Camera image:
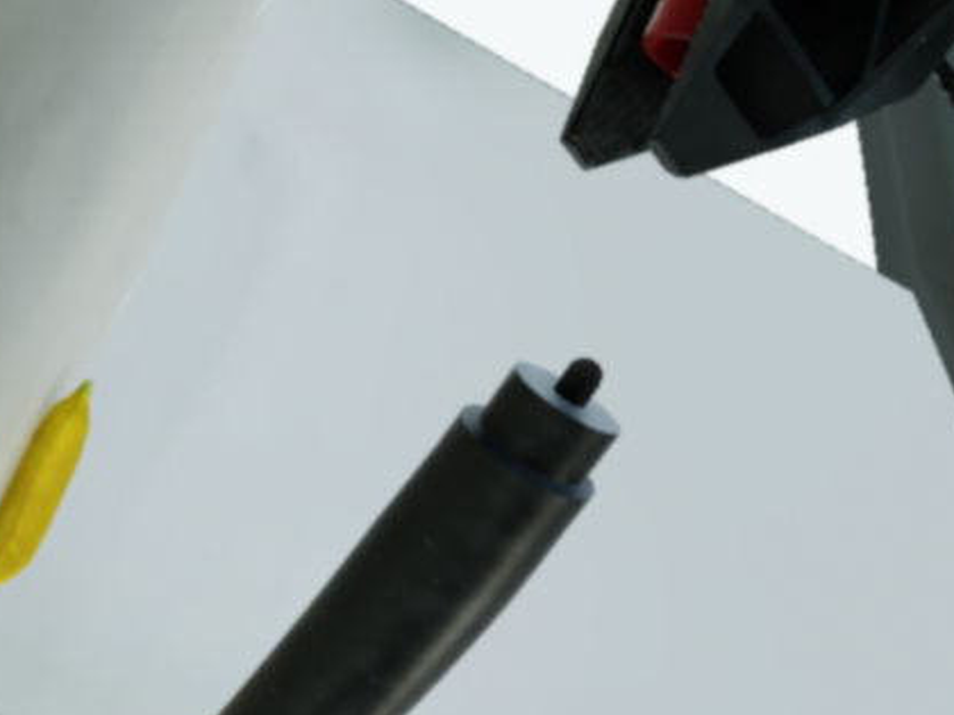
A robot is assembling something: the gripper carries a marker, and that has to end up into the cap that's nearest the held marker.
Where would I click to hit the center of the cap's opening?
(711, 71)
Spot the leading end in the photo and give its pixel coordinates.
(594, 360)
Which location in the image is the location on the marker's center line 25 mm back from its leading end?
(470, 528)
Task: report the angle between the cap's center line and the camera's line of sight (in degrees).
72
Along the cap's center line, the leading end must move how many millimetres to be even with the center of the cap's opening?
36 mm
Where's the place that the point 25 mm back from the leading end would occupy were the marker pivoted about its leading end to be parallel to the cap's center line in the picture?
(488, 549)
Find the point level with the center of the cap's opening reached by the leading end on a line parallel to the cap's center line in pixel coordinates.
(728, 77)
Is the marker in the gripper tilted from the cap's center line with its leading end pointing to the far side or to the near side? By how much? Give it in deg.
7° to the near side
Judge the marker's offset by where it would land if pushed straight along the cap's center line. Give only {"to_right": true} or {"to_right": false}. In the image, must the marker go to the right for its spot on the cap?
{"to_right": false}
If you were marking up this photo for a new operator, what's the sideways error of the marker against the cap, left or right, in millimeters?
Right, 2 mm
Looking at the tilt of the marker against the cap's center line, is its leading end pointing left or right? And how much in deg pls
7° right
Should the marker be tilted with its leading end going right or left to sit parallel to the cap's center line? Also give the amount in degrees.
7° left
